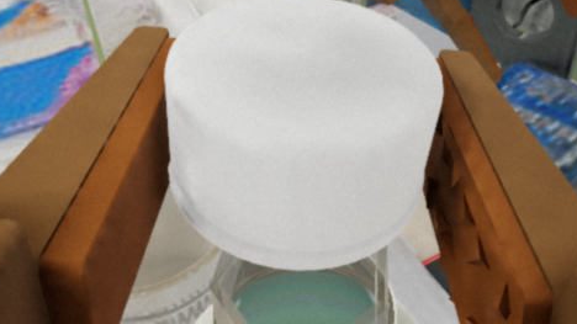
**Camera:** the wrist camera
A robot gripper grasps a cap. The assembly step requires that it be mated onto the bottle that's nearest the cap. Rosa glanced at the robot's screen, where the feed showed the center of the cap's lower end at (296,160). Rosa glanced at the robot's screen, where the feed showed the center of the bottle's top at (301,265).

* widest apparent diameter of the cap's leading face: 252 px
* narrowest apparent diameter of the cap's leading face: 185 px
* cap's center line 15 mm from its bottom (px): (305,59)
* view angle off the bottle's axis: 38°
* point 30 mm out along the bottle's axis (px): (295,78)
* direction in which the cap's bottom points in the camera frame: [-0.07, 0.83, 0.55]
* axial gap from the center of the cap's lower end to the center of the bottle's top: 17 mm
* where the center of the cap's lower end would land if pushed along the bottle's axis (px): (299,255)
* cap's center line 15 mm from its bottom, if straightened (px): (292,53)
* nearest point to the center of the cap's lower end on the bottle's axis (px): (298,169)

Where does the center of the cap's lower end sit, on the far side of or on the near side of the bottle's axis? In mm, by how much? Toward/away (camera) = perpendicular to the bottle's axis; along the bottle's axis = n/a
far side, 2 mm

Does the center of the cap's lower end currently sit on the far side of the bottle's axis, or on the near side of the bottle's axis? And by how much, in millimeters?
far side, 2 mm

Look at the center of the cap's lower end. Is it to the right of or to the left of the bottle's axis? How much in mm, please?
0 mm

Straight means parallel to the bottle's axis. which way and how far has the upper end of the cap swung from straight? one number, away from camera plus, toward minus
-5°

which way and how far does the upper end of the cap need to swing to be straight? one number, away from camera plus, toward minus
+5°

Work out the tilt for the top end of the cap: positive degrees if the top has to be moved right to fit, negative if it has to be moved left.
-5°

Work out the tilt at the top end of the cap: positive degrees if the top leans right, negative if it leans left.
+5°
